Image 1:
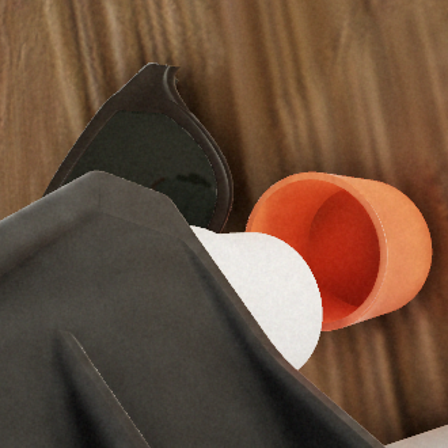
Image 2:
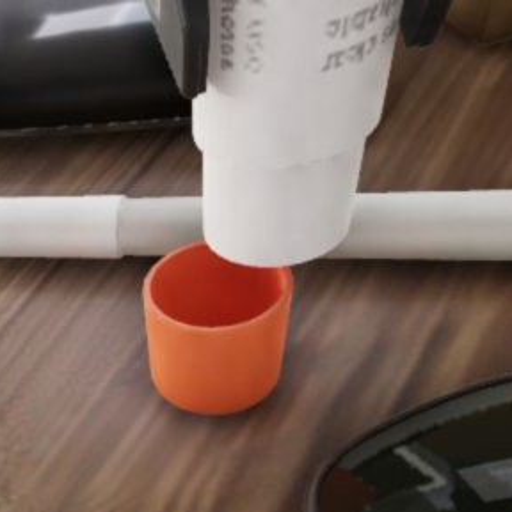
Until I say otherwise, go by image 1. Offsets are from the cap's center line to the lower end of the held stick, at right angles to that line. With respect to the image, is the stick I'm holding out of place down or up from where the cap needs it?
down

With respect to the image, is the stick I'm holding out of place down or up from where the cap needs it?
down

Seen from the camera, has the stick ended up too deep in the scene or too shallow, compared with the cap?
Too deep

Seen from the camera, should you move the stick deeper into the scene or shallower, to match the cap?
Shallower

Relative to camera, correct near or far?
Near
